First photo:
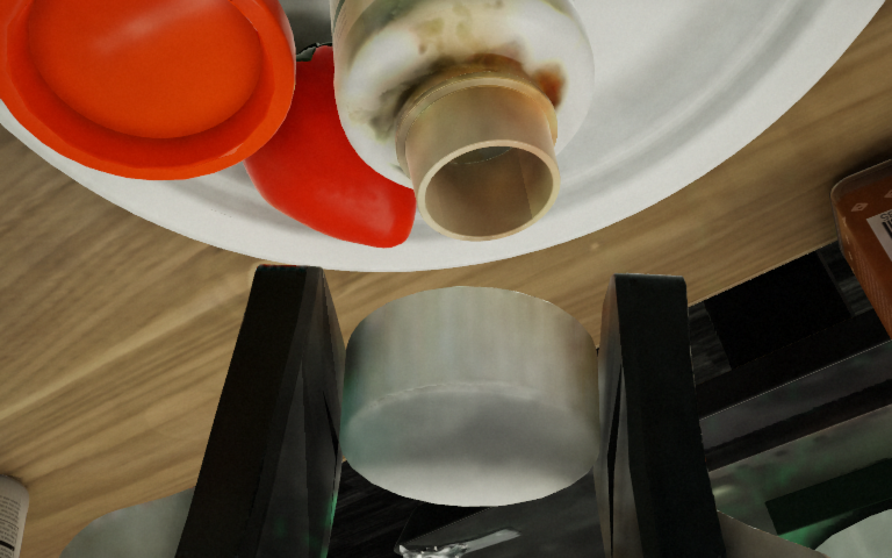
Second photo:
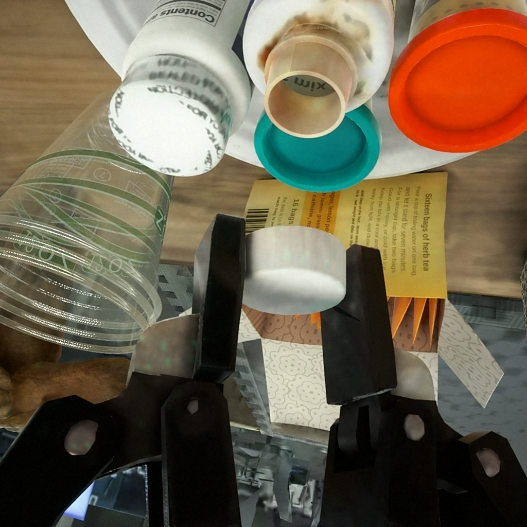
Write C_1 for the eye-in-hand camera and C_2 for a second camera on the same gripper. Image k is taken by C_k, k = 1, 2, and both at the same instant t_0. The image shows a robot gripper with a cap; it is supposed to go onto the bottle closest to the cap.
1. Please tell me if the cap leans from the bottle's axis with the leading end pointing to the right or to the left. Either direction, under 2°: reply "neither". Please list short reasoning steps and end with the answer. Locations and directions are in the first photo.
Leading end at (471, 359)
10 mm back along its center line: (469, 442)
If it were straight, that would be at (486, 441)
The difference has a component of 17.2 px to the left
At about 9.79 px/mm, that's 17.2 / 9.79 = 1.8 mm
Its rear end leans asin(1.8 / 10) = 10° that way, so its leading end points to the right
Answer: Right
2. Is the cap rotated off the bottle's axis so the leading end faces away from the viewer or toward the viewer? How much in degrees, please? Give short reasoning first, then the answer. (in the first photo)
Leading end at (471, 359)
10 mm back along its center line: (469, 442)
If it were straight, that would be at (486, 441)
The difference has a component of 1.5 px toward the viewer
At about 4.52 px/mm, that's 1.5 / 4.52 = 0.3 mm
Its rear end leans asin(0.3 / 10) = 2° that way, so its leading end points away from the viewer
Answer: Away, 2°
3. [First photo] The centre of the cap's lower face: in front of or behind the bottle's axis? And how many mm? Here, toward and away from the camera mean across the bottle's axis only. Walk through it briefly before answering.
The first photo: leading end at (471, 359), bottle at (489, 195)
The second photo: leading end at (289, 253), bottle at (304, 107)
Let g be the gap along the axis, d the offset away from the first photo's camera, and s the offset to the right in the first photo
s ≈ -6.7 mm
In the first photo it looks 16.9 mm out along the axis: 0.74 g + 0.68 d + 0.02 s = 16.9
In the second photo it looks 33.9 mm out along the axis: 0.64 g - 0.76 d - 0.11 s = 33.9
Solving: g = 35.6 mm, d = -13.7 mm
Answer: In front, 13.7 mm
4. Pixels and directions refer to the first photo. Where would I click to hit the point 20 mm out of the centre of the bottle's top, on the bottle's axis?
(515, 303)
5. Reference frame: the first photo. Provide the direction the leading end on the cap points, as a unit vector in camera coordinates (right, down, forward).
[0.04, -0.78, 0.62]
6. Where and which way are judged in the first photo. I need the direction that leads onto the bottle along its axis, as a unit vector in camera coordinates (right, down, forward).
[-0.14, -0.78, 0.61]
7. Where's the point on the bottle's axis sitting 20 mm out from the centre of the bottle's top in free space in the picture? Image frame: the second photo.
(291, 162)
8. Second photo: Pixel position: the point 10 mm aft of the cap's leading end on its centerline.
(289, 290)
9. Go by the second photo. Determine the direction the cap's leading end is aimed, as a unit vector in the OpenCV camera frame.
[0.04, -0.89, 0.46]
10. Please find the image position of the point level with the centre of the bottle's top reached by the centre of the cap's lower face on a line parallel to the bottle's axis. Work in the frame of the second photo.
(311, 150)
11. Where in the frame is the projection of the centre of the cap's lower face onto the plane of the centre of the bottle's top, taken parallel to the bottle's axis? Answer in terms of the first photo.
(428, 138)
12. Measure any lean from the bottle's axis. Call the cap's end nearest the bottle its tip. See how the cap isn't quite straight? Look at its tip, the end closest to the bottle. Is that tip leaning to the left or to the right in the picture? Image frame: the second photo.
Left
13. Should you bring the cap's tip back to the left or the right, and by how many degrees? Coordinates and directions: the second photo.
The right, 10°
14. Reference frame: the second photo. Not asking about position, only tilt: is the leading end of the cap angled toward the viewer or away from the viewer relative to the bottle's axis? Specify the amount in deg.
Toward, 4°
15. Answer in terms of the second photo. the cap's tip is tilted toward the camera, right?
yes
